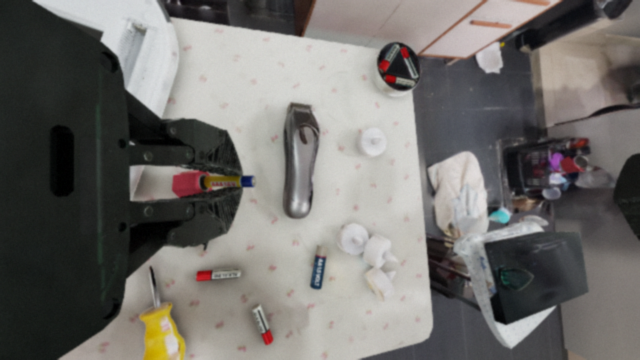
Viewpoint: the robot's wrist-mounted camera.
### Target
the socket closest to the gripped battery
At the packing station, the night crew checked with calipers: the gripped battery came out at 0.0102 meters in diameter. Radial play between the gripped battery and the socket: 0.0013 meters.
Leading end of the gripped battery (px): (207, 181)
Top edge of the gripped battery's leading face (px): (206, 175)
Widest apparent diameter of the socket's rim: 15 px
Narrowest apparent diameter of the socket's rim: 9 px
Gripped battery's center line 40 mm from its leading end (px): (249, 181)
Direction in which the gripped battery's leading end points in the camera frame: [-0.98, 0.01, 0.18]
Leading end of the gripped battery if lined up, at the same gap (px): (206, 182)
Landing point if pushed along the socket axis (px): (205, 181)

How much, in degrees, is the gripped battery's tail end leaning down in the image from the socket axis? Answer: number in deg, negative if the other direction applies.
6.4

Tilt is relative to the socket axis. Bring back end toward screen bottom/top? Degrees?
Toward screen top, 6.4°
